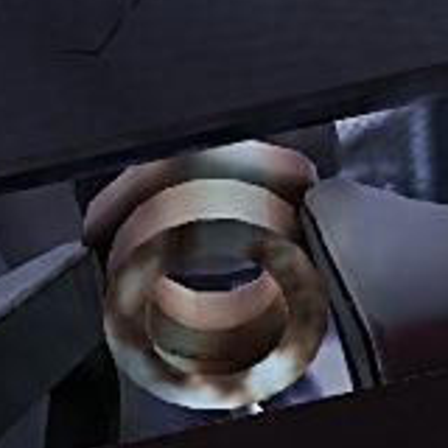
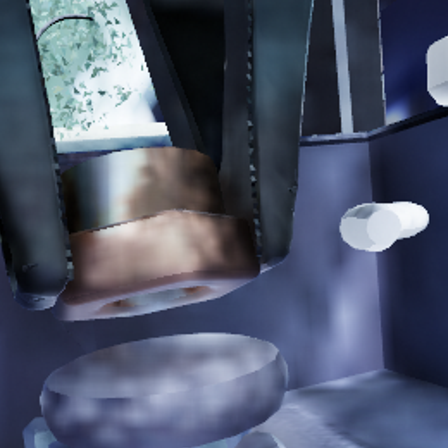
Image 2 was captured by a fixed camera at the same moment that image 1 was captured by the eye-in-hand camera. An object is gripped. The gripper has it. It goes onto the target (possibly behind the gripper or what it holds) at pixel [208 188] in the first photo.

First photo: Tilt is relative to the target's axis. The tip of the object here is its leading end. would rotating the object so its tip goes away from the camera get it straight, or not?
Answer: no
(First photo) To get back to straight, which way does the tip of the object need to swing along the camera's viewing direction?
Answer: Toward the camera
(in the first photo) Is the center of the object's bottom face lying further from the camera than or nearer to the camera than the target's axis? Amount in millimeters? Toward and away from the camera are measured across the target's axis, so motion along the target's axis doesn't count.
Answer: Further, 0.4 mm
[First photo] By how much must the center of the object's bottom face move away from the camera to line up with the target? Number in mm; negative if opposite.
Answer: -0.4
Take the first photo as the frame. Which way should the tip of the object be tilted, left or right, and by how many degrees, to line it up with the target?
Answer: Left, 2.2 degrees
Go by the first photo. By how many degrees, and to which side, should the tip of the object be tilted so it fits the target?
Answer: 2.2° to the left
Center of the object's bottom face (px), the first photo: (213, 234)
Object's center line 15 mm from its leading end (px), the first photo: (216, 311)
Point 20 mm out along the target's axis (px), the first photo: (223, 321)
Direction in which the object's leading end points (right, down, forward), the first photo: [-0.05, -0.40, 0.91]
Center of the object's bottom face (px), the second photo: (156, 301)
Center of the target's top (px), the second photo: (163, 353)
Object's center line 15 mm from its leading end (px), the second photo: (135, 190)
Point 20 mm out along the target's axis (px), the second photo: (145, 200)
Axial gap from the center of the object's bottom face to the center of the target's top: 7.1 mm
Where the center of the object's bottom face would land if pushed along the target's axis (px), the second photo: (163, 354)
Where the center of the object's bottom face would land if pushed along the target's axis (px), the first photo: (208, 191)
